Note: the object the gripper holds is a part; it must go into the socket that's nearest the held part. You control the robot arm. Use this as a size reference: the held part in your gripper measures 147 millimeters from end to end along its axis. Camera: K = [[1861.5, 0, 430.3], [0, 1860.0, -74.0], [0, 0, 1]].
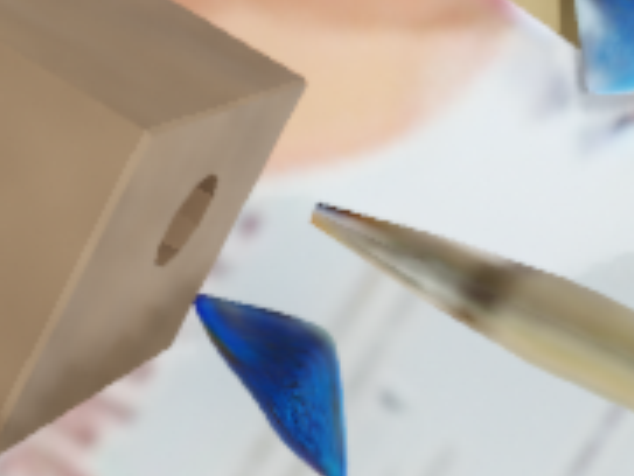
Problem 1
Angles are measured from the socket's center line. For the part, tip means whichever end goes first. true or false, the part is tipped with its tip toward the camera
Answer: true
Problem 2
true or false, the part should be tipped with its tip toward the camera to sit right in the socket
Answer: false
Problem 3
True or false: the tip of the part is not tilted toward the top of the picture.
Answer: True
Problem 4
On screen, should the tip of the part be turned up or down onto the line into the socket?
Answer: up
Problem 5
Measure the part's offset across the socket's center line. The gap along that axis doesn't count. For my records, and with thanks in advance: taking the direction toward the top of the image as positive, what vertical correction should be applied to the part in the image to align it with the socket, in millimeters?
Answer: -6.2 mm
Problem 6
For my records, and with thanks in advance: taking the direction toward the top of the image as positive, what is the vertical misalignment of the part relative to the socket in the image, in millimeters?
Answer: +6.2 mm
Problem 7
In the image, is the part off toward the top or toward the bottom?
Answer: Top
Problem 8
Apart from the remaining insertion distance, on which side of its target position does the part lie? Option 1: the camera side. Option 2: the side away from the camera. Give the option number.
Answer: 2
